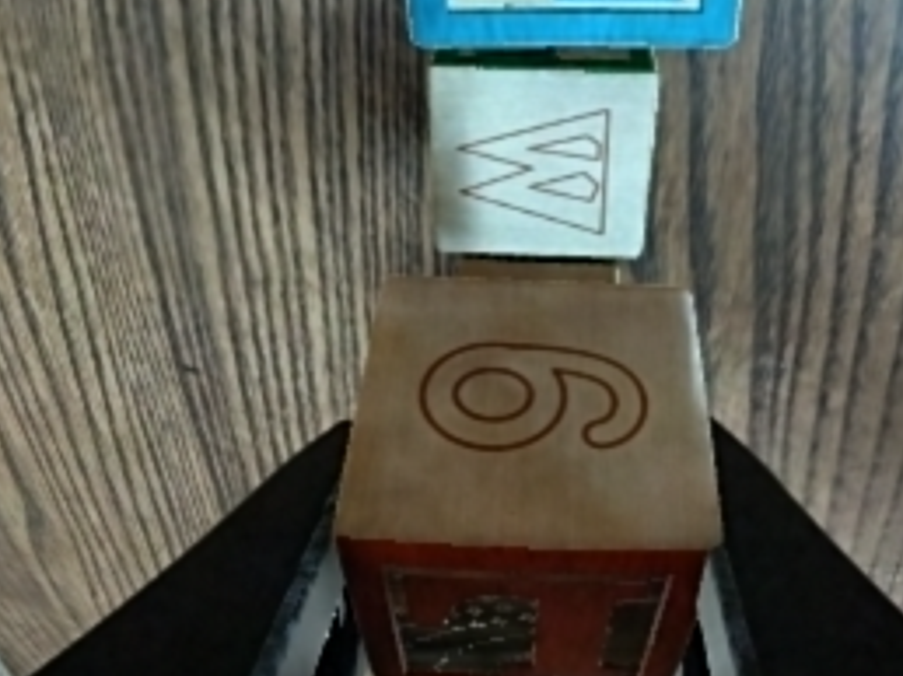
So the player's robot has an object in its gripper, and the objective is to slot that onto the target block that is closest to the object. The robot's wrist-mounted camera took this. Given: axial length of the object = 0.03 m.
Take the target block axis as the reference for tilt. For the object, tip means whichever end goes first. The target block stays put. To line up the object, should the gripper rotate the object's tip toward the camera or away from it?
Rotate the tip 5° away from the camera.
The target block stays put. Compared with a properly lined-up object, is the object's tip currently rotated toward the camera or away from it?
The tip is rotated 5° toward the camera.
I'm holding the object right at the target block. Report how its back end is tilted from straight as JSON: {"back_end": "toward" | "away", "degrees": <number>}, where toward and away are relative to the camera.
{"back_end": "away", "degrees": 5}
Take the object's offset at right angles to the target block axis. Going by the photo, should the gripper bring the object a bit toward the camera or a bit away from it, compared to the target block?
A bit toward the camera, 3.7 mm.
